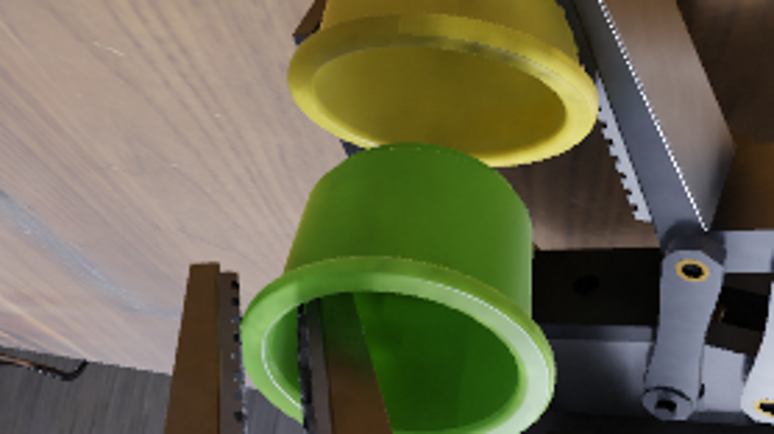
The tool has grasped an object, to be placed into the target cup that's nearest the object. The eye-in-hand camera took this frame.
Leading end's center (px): (418,216)
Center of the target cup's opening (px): (435,108)
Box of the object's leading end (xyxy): [317, 141, 523, 281]
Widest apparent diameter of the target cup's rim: 256 px
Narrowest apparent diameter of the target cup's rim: 104 px
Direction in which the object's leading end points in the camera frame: [0.24, -0.79, 0.57]
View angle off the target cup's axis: 66 deg
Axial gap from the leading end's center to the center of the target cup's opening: 19.8 mm
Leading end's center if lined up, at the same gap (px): (417,212)
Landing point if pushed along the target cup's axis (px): (436,113)
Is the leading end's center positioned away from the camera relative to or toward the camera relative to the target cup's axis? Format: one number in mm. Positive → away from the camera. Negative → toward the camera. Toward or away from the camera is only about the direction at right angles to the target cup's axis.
1.8
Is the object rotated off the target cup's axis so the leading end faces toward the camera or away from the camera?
Away
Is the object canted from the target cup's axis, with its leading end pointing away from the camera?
Yes
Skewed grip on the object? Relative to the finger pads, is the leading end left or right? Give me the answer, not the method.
Right
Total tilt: 24 deg
